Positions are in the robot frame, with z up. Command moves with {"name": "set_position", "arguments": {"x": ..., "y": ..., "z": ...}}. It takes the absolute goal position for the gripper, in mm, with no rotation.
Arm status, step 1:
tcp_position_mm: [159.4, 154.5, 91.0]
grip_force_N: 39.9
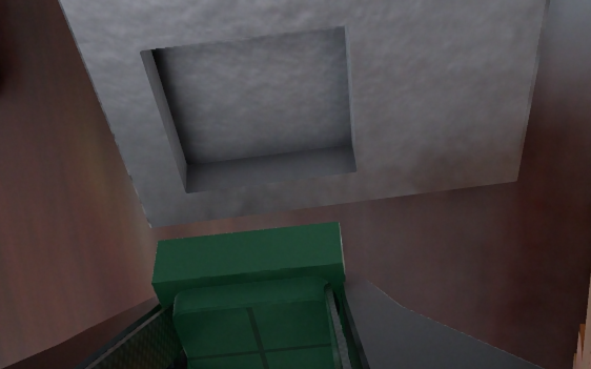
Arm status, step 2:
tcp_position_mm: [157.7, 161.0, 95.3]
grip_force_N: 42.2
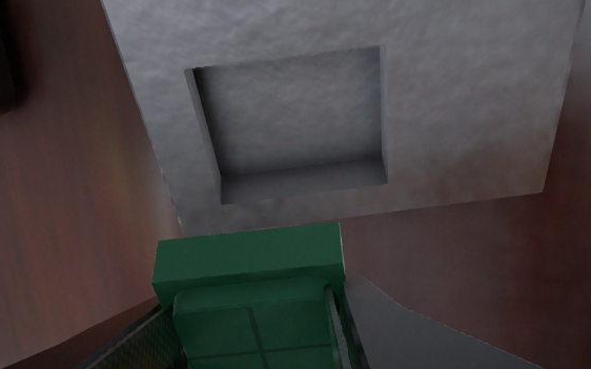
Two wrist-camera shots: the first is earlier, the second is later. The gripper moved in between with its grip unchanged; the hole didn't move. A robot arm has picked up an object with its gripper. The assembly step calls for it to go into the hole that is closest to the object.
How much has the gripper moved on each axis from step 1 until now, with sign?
[-1.7, 6.5, 4.3]

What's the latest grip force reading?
42.2 N
